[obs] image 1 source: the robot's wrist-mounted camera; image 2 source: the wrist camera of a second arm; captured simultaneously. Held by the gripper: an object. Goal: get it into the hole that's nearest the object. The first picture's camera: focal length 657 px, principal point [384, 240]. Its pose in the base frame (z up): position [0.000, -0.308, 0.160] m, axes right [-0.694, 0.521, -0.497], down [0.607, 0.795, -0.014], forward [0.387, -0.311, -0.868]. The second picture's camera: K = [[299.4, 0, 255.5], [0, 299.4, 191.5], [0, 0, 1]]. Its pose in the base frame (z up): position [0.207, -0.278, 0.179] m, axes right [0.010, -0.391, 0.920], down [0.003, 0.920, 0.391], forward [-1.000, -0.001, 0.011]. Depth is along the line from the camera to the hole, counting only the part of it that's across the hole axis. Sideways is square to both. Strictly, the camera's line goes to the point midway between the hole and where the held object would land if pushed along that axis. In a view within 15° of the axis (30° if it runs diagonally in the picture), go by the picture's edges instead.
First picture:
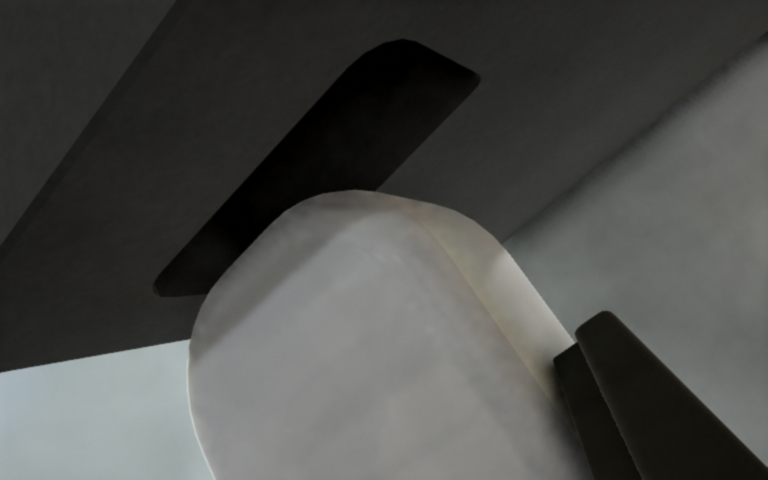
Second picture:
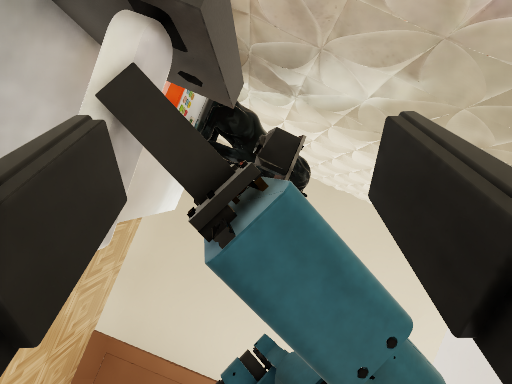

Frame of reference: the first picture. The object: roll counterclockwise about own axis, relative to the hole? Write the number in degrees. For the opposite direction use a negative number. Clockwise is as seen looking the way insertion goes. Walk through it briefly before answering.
Across its leading end, its midline runs from [241, 297] to [344, 192]
Matched to the hole, that would run from [242, 297] to [343, 192]
So it's rolled about 1° clockwise
Answer: -1
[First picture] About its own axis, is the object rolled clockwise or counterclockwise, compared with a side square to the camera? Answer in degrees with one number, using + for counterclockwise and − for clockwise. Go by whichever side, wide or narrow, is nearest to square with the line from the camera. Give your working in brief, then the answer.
Across its leading end, its midline runs from [241, 297] to [344, 192]
Square to the camera, that would run from [215, 289] to [362, 206]
So it's rolled about 33° counterclockwise
Answer: +33
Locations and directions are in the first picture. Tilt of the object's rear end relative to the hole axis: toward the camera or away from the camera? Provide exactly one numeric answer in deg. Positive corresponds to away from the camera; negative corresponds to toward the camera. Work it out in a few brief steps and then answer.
Leading end at [290, 247]
20 mm back along its center line: [367, 379]
If it were straight, that would be at [369, 380]
The difference has a component of 1.7 px toward the camera
At about 1.33 px/mm, that's 1.7 / 1.33 = 1.3 mm
Its rear end leans asin(1.3 / 20) = 4° that way, so its leading end points away from the camera
Answer: -4
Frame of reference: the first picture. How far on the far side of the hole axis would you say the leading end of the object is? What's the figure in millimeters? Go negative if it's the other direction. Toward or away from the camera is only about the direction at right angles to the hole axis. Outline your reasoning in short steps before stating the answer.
The first picture: leading end at [290, 247], hole at [316, 188]
The second picture: leading end at [151, 23], hole at [159, 27]
Let g be the gap along the axis, d the offset away from the first picture's camera, and s the offset to the right in the first picture
s ≈ -6.7 mm
In the first picture it looks 4.6 mm out along the axis: 0.91 g + 0.42 d + 0.02 s = 4.6
In the second picture it looks -4.3 mm across the axis (right is positive): -1.0 d - 0.05 s = -4.3
Solving: g = 3.1 mm, d = 4.6 mm
Answer: +4.6
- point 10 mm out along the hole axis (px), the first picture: [356, 252]
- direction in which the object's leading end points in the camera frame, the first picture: [-0.51, -0.78, 0.37]
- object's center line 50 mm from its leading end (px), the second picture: [121, 110]
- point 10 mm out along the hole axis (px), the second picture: [152, 43]
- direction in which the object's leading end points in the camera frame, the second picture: [0.33, -0.94, -0.03]
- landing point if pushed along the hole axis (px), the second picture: [153, 18]
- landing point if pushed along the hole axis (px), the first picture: [279, 228]
